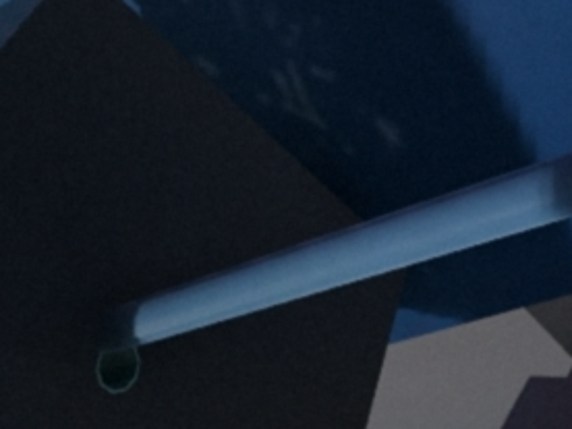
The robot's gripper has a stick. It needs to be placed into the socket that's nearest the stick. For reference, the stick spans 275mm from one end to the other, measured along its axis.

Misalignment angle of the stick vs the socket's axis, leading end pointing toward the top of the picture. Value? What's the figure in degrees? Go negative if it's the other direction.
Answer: 1
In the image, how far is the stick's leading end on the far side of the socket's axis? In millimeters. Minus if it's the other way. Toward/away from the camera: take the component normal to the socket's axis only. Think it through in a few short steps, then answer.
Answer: Leading end at (110, 331), socket at (118, 365)
Gap along the axis ≈ 2.7 mm
Pushed straight in, it lands at (100, 334)
Its miss has a component of 13.9 px nearer to the camera
Scale that way ≈ 5.37 px/mm
Offset = 13.9 / 5.37 = 2.6 mm
=> -2.6
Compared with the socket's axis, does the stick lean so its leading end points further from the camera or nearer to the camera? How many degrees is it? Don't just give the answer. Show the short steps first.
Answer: If it were straight, the stick would be seen about 36° from end-on
It's seen about 31° from end-on
Its tail end leans 36 - 31 = 5° nearer to the camera, so its leading end points further from the camera
=> further, 5 degrees
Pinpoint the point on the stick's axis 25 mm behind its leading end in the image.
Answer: (199, 302)
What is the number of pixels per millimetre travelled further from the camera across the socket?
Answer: 5.3
